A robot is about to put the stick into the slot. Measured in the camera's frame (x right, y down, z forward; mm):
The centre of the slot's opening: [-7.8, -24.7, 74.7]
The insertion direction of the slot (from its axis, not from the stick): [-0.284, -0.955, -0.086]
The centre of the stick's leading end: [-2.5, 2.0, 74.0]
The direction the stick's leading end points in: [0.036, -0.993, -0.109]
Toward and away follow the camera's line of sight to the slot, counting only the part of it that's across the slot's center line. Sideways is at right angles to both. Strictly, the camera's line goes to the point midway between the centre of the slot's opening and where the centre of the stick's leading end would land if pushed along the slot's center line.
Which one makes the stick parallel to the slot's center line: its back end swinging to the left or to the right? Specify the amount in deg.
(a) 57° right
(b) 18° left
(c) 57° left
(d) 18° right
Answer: d
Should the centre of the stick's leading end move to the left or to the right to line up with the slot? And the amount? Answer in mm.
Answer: 2.6 mm right
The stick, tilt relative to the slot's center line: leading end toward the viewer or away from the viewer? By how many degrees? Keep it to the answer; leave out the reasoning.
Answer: 2° toward
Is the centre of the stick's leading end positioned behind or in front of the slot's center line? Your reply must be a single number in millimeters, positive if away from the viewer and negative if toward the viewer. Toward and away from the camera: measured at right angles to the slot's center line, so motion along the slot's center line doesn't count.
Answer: -3.0
